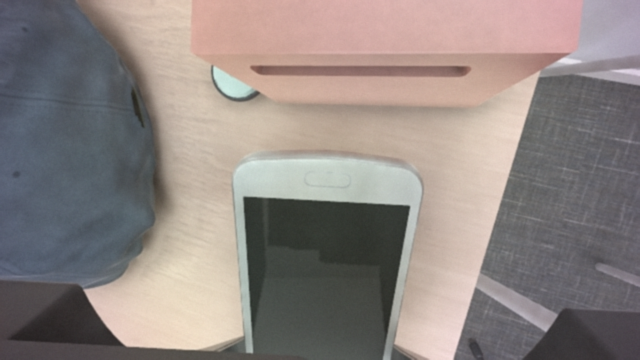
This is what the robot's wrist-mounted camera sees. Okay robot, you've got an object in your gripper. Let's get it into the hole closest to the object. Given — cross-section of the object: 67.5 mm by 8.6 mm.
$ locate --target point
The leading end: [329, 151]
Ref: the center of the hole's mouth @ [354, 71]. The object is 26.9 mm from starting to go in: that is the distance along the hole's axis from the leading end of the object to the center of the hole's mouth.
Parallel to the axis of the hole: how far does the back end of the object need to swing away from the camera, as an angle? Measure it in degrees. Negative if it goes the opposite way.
-19.2

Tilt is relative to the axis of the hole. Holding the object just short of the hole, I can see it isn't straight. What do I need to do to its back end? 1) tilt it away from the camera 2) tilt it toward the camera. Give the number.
2

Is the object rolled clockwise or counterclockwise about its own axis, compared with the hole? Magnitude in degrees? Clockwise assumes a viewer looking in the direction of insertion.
Clockwise, 9.5°

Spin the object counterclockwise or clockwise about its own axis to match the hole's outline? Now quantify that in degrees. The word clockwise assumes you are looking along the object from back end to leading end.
Counterclockwise, 9.5°

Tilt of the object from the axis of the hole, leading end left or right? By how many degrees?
Right, 0.4°
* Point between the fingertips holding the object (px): [315, 348]
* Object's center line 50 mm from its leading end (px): [322, 269]
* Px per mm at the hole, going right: 3.0
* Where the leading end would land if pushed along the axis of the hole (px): [334, 70]
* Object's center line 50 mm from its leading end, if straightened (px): [320, 294]
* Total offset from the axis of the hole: 6.7 mm
